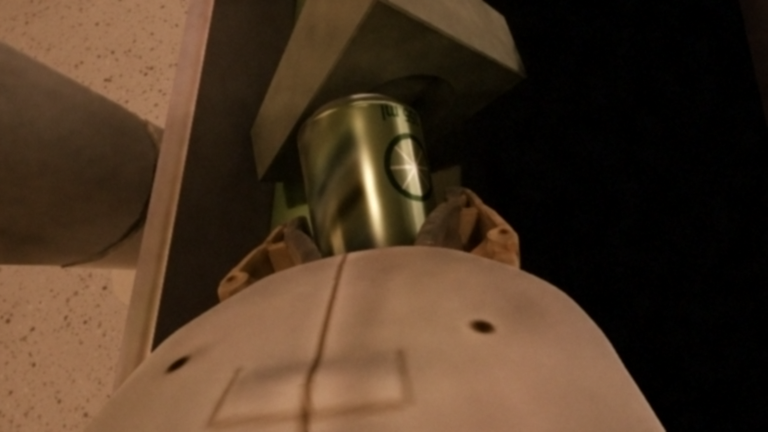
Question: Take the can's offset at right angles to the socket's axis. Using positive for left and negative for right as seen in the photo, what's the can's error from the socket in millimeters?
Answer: +23.6 mm
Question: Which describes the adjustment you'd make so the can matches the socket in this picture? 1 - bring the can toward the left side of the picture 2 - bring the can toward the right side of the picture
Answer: 2
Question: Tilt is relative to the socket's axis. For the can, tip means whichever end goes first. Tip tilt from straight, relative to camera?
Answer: 7° toward the camera.
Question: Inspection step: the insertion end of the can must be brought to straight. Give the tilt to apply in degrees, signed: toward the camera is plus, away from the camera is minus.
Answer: -7°
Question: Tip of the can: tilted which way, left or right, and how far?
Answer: 4° to the right
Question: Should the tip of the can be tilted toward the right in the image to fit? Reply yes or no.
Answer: no
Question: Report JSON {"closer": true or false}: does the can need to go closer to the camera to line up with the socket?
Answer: {"closer": false}
